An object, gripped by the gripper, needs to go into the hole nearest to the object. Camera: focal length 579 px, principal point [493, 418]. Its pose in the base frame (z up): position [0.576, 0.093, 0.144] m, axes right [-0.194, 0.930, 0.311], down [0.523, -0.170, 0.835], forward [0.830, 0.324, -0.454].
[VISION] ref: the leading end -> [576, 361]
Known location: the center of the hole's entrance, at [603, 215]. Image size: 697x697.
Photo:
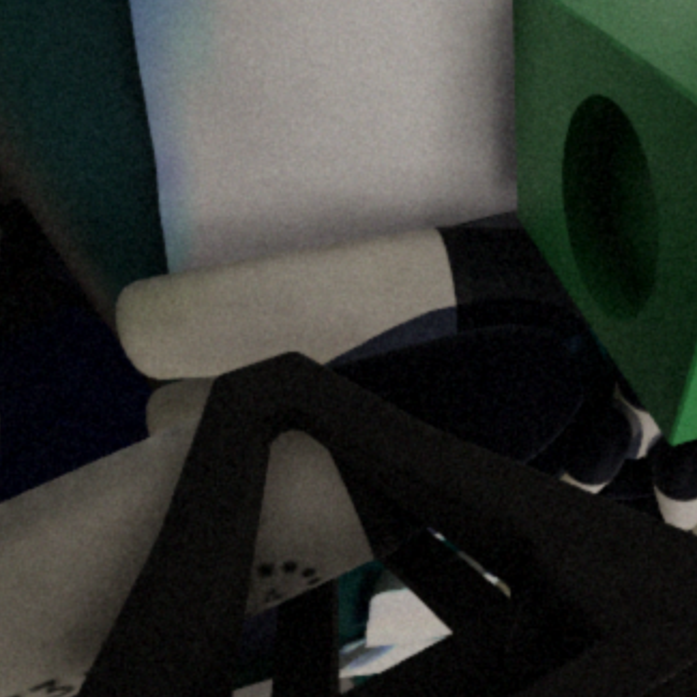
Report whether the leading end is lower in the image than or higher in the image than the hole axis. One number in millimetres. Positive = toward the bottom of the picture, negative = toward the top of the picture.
26.8
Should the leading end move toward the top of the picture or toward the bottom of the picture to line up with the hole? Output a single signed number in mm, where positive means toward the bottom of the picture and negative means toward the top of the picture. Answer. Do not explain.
-26.8
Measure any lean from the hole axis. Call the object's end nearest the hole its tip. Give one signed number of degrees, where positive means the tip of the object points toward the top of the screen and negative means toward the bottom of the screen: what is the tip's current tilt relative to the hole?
6.7
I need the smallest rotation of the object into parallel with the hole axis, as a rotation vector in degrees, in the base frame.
[12, 2, 5]
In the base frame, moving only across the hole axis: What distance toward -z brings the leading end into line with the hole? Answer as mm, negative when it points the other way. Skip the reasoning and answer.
13.5
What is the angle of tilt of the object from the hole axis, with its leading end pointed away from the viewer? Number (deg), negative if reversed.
10.9
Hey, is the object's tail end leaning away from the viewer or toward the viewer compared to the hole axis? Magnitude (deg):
10.9° toward
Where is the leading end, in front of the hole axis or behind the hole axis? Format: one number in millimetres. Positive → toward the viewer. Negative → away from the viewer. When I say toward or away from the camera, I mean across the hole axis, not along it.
-13.1
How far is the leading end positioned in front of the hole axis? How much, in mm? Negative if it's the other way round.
-13.1
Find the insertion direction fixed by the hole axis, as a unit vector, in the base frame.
[-0.19, 0.98, 0.00]
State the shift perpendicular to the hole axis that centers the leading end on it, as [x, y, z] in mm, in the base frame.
[-26.1, -5.1, -13.5]
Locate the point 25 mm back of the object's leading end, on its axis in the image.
[476, 405]
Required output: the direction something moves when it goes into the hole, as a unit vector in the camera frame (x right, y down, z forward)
[0.95, -0.27, 0.16]
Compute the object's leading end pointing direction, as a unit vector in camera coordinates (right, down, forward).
[0.86, -0.39, 0.32]
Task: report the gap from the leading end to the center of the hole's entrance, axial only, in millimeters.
6.9
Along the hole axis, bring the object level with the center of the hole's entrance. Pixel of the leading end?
[606, 353]
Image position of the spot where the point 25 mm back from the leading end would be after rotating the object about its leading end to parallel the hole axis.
[466, 391]
